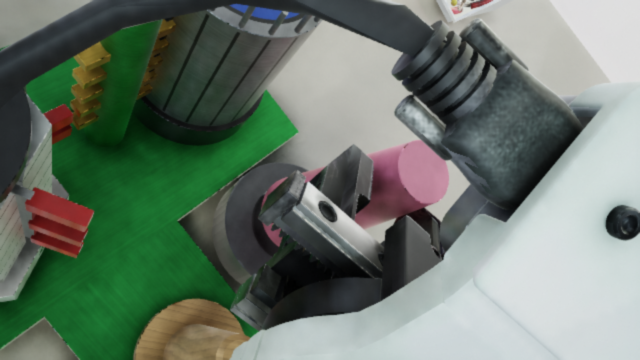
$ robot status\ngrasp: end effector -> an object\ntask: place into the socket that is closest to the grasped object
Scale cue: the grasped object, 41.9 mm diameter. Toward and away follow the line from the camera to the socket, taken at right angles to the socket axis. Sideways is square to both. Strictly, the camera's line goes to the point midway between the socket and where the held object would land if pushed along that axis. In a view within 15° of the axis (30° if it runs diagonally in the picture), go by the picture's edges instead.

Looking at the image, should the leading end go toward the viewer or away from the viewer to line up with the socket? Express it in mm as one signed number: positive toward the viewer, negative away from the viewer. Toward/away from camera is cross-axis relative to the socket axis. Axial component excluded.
-3

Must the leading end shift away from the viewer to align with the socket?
Yes

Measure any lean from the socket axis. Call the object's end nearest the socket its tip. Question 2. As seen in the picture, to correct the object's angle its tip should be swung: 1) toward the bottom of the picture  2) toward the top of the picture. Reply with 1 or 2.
1

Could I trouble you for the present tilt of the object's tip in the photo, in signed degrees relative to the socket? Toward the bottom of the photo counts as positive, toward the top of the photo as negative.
-5.0°

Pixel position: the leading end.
[296, 214]

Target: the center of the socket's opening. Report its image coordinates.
[288, 223]

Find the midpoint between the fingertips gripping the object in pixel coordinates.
[377, 180]

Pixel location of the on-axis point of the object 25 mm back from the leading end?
[318, 206]

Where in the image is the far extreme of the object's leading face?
[325, 198]

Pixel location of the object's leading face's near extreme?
[265, 231]

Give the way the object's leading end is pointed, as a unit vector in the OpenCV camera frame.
[-0.49, 0.21, 0.85]

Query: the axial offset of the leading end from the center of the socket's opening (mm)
20

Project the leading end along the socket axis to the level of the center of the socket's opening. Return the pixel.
[282, 222]

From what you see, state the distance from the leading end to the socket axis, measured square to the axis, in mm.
4

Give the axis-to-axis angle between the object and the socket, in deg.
5.1
